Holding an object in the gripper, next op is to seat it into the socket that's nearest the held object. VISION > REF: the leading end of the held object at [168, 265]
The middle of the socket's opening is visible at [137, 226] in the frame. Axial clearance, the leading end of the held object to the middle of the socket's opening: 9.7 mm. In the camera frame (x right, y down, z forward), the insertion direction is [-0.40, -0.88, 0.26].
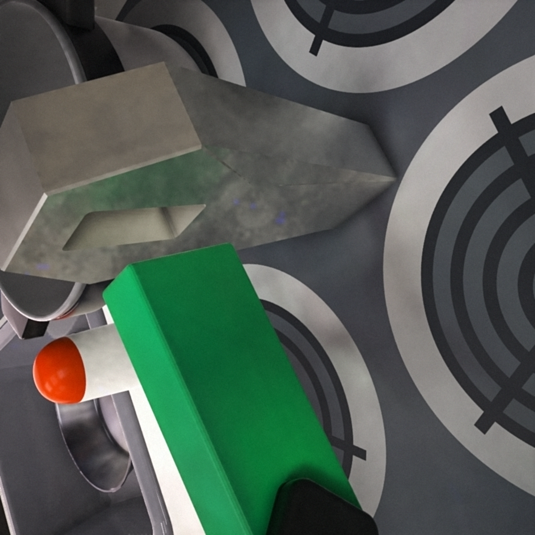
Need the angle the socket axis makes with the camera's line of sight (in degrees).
67°
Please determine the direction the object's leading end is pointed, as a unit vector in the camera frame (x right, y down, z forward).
[-0.44, -0.88, 0.19]
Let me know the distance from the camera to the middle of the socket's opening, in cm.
13.0 cm
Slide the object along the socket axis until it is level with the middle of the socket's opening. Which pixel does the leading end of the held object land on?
[152, 227]
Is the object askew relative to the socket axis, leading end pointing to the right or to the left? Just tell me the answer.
Left
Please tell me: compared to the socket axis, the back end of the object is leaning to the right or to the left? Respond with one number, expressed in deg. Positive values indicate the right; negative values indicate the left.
2
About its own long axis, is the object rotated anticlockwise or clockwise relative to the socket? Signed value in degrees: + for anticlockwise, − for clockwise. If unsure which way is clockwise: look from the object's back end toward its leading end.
0
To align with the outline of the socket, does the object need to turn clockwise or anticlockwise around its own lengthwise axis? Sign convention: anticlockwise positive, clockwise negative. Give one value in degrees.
0
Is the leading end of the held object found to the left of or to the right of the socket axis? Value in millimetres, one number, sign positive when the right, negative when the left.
3.2
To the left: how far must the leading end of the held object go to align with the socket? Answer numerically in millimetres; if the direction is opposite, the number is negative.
3.2
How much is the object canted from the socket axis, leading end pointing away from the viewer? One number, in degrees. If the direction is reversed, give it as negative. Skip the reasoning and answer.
-3
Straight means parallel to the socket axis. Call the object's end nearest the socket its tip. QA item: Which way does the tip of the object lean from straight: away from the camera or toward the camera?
The tip leans 3° toward the camera.
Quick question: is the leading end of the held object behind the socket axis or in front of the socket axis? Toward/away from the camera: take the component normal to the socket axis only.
Behind
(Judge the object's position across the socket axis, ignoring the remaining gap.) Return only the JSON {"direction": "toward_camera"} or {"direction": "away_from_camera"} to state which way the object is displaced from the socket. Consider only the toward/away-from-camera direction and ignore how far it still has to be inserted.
{"direction": "away_from_camera"}
